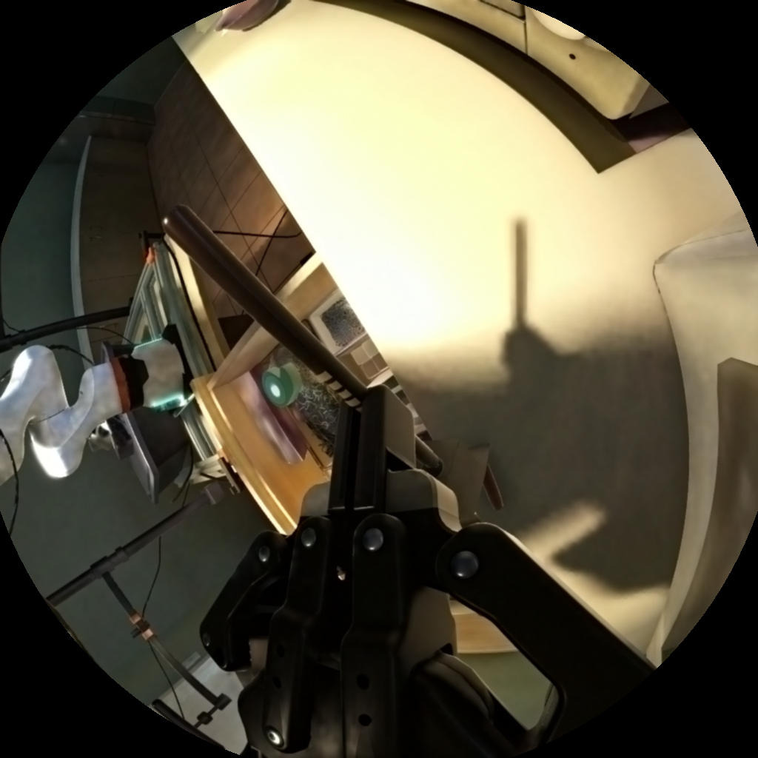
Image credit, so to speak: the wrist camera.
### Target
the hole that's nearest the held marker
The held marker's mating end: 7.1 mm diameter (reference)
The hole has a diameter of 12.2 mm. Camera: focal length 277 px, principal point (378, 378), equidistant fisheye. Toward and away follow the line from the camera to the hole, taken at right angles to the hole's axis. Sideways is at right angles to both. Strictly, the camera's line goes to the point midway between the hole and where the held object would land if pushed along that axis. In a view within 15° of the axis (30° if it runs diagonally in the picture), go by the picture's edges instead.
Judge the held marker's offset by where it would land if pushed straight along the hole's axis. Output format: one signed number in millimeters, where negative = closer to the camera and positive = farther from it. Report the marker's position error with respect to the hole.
-3.8
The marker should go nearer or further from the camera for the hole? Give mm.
Further, 3.8 mm.
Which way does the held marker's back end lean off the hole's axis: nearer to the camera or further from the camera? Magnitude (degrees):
Nearer, 14 degrees
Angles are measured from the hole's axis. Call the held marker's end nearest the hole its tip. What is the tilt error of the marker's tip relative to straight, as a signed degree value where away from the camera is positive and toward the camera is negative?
+14°
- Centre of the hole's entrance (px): (431, 469)
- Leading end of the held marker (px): (437, 466)
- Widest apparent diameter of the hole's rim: 26 px
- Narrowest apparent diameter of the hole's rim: 18 px
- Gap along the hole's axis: 2.8 mm
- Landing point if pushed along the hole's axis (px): (440, 469)
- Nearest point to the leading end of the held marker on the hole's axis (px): (428, 466)
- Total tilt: 14 degrees
